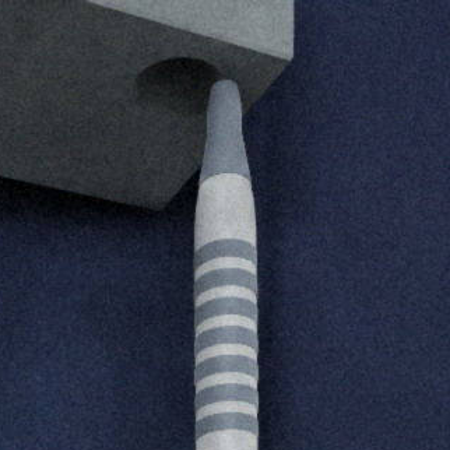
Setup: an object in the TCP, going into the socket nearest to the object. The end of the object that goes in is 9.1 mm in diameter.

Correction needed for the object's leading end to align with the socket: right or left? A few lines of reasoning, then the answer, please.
Leading end at (224, 84), socket at (178, 89)
Gap along the axis ≈ 2.0 mm
Pushed straight in, it lands at (224, 70)
Its miss has a component of 46.2 px right
Scale that way ≈ 6.91 px/mm
Offset = 46.2 / 6.91 = 6.7 mm
Answer: left
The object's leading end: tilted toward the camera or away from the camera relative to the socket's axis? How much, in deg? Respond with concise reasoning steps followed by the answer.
Leading end at (224, 84)
30 mm back along its center line: (225, 297)
If it were straight, that would be at (223, 300)
The difference has a component of 3.1 px toward the camera
At about 3.18 px/mm, that's 3.1 / 3.18 = 1.0 mm
Its rear end leans asin(1.0 / 30) = 2° that way, so its leading end points away from the camera
Answer: away, 2°
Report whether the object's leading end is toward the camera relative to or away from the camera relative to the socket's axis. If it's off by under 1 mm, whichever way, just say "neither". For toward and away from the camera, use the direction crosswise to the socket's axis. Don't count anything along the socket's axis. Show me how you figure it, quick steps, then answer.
Leading end at (224, 84), socket at (178, 89)
Gap along the axis ≈ 2.0 mm
Pushed straight in, it lands at (224, 70)
Its miss has a component of 15.5 px toward the camera
Scale that way ≈ 4.54 px/mm
Offset = 15.5 / 4.54 = 3.4 mm
Answer: toward
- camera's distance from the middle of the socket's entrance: 20.1 cm
